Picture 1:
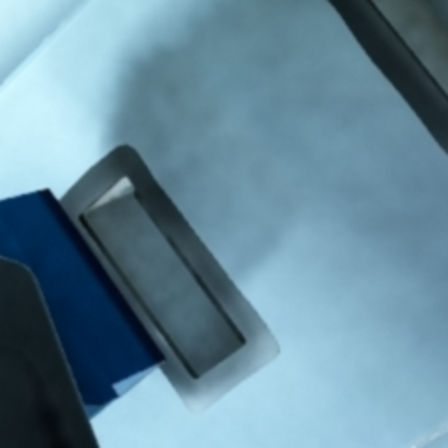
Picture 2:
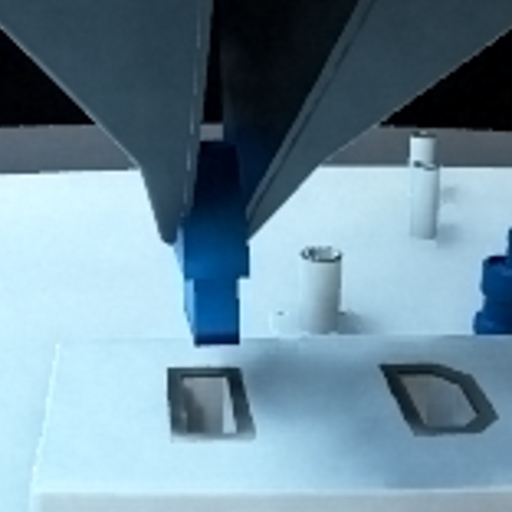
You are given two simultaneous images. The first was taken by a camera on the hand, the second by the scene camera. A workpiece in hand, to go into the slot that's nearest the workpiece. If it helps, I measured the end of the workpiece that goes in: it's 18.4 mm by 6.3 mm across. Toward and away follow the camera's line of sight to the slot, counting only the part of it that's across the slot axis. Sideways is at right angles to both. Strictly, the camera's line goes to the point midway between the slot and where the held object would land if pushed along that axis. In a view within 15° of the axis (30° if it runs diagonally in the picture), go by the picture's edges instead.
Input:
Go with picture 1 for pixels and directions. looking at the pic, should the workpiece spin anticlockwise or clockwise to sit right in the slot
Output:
clockwise

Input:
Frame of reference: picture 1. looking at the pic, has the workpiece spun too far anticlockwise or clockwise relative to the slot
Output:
anticlockwise

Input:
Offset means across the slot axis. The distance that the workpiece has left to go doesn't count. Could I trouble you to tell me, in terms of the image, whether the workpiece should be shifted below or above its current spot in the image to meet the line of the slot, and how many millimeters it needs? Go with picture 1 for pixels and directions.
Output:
Below, 2 mm

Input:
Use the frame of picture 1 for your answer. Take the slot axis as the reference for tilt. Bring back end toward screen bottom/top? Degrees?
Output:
Toward screen bottom, 5°

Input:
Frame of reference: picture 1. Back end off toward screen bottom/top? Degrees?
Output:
Toward screen top, 5°

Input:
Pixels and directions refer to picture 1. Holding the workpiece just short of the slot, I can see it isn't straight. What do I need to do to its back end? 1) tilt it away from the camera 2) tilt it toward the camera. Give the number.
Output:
2

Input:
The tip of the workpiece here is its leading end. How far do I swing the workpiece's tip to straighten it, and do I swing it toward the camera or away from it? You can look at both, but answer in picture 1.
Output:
2°, away from the camera

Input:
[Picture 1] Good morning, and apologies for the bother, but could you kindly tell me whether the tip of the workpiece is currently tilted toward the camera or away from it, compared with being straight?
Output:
Toward
